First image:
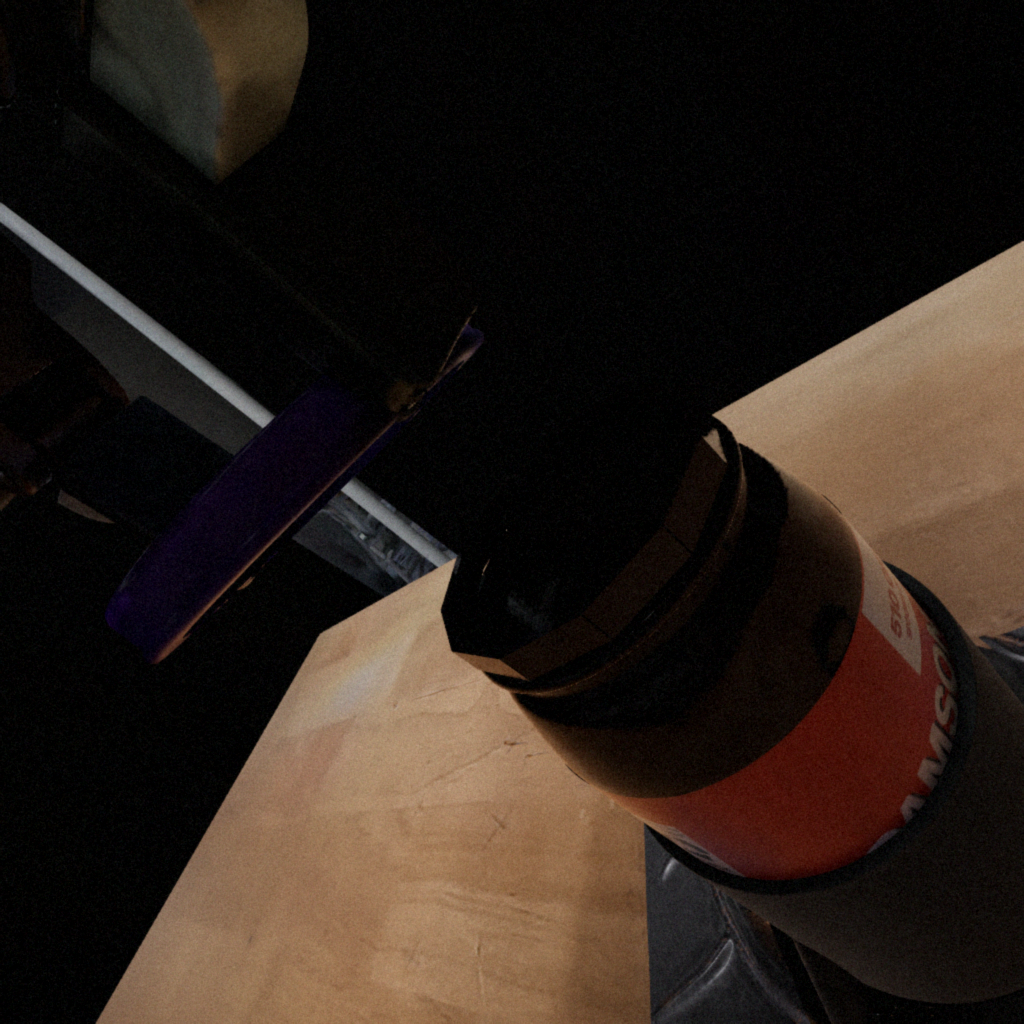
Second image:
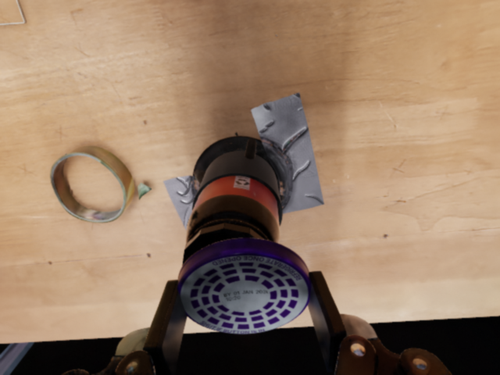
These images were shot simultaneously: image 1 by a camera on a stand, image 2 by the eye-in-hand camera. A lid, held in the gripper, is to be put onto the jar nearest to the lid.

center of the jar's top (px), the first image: (553, 508)
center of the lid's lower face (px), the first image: (333, 491)
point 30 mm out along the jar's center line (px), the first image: (424, 393)
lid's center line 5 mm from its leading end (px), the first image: (309, 468)
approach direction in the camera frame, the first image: [0.71, 0.60, 0.36]
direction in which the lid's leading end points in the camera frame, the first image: [0.69, 0.69, 0.22]
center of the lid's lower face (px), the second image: (244, 284)
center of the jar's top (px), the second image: (228, 268)
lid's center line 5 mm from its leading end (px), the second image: (244, 293)
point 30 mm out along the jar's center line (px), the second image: (222, 306)
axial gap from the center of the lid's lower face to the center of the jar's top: 31.1 mm
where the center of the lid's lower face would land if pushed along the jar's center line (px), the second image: (247, 247)
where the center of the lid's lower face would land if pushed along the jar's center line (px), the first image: (478, 599)
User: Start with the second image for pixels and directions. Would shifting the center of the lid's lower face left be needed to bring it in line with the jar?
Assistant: yes
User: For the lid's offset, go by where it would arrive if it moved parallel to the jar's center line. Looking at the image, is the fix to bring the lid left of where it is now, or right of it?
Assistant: The fix is to bring it left.
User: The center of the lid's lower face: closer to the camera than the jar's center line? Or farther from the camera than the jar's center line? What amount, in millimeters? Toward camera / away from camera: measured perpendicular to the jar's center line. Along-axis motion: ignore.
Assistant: 18.3 mm closer
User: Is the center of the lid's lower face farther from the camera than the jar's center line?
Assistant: no
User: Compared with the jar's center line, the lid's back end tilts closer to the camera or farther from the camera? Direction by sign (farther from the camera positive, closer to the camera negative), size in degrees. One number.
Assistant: 8.4
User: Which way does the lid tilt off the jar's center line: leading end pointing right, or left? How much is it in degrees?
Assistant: 4.8° left
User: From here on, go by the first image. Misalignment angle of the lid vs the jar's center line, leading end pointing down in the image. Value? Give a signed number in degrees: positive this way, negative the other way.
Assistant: 5.0
